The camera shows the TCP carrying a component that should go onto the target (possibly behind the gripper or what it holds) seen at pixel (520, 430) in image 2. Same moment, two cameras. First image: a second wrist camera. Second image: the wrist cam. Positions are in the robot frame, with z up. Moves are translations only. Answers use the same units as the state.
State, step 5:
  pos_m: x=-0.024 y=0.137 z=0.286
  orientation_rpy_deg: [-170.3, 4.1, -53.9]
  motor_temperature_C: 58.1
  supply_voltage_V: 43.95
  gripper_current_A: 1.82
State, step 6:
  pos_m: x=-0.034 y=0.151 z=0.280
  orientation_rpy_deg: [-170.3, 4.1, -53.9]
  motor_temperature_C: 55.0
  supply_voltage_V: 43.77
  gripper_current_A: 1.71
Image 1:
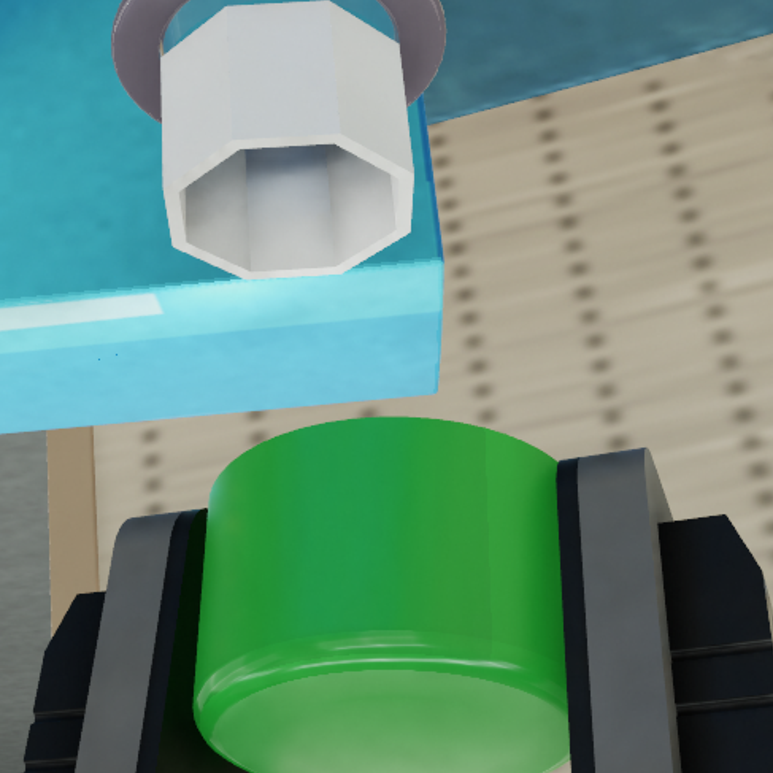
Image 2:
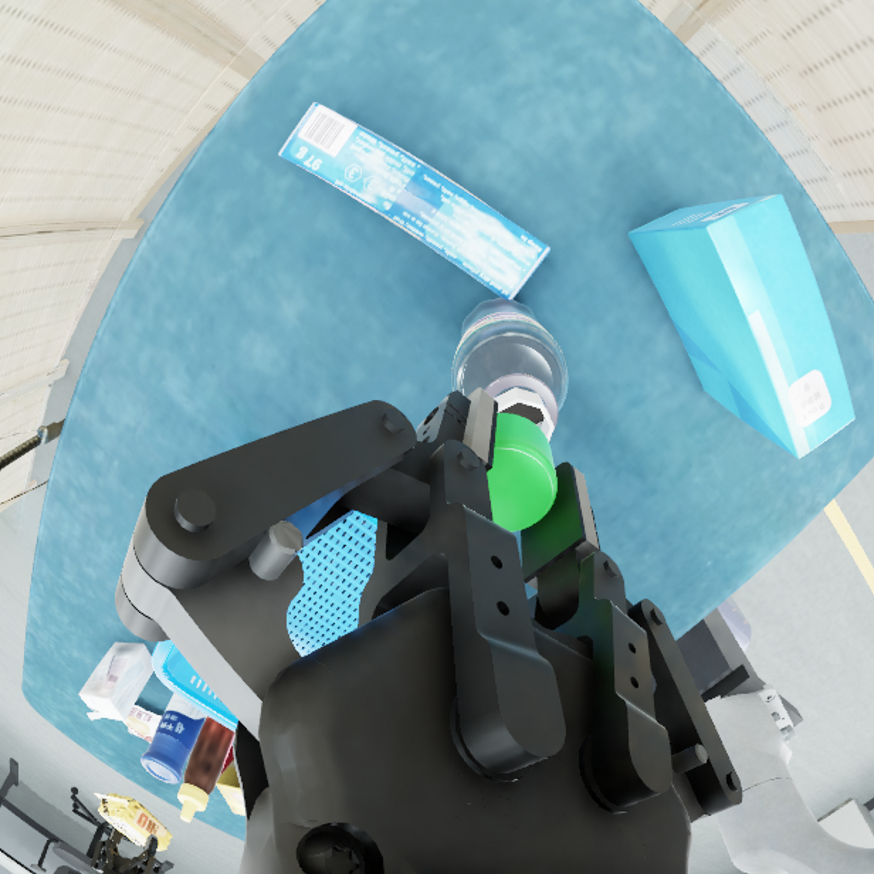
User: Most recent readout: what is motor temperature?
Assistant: 55.0 C
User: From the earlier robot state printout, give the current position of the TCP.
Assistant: x=-0.034 y=0.151 z=0.280
